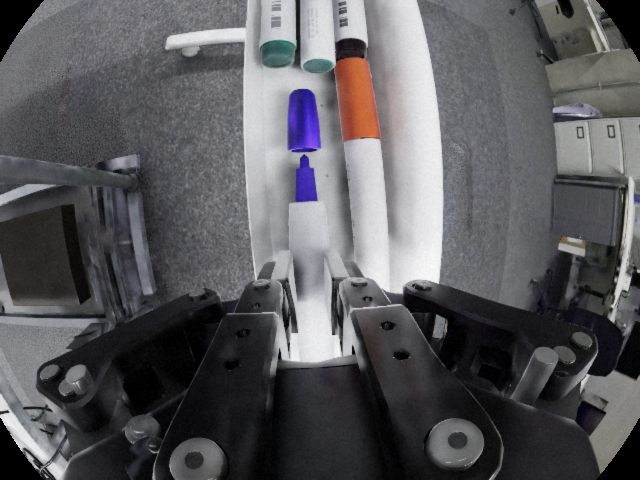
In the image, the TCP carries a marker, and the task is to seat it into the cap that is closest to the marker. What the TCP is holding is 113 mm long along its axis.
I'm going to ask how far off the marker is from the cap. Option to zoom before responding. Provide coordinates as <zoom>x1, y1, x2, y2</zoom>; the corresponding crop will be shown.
<zoom>240, 140, 340, 240</zoom>
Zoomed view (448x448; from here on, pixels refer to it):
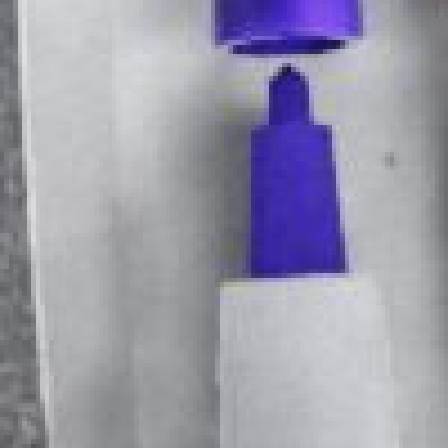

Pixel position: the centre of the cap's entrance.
(288, 46)

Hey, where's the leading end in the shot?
(287, 62)

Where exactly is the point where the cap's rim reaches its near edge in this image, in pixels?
(287, 37)

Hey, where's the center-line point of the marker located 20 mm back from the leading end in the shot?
(297, 259)

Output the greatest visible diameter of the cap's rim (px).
118 px

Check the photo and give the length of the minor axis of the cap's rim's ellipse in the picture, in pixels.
18 px

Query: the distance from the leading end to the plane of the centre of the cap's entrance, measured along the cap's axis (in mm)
1.6 mm

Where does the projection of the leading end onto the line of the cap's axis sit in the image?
(288, 62)

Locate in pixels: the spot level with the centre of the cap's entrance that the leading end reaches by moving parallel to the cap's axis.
(286, 47)

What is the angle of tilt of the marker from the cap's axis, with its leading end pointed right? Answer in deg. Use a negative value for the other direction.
0

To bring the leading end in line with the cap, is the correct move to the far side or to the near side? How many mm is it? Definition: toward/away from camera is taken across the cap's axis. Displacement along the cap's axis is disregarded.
Unclear from this view: probably between 8.0 mm to the near side and 4.0 mm to the far side. I'd look again from closer, or from another side.

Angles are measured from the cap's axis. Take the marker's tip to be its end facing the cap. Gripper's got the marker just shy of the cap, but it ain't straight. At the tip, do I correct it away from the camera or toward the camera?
Toward

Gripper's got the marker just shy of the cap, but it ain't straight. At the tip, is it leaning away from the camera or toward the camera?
Away
